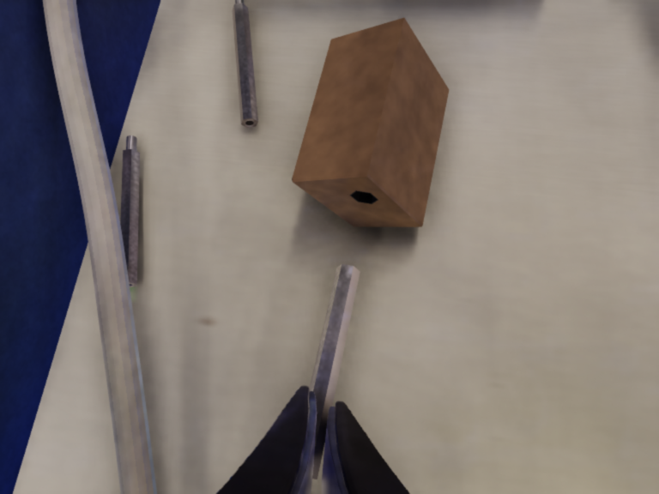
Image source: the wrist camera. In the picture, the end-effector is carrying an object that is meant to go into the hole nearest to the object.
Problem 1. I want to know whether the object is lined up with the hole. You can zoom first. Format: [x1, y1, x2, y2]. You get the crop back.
[200, 170, 450, 420]
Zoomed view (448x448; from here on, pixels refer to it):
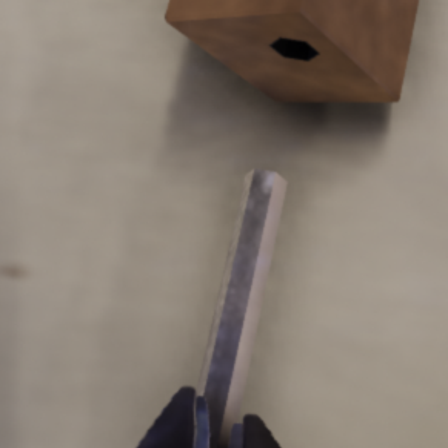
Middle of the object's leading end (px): (266, 178)
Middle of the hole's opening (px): (294, 49)
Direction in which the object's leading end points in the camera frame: [0.21, -0.89, 0.40]
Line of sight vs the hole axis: 68°
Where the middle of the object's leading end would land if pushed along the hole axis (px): (296, 51)
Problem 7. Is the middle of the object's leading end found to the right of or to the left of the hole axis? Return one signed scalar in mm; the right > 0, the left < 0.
0.3
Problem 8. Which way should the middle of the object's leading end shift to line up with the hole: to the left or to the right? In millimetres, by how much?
0.3 mm left
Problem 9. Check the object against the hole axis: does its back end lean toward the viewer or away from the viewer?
Toward
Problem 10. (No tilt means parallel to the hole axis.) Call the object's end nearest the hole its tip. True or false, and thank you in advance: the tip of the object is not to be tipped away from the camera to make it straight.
True
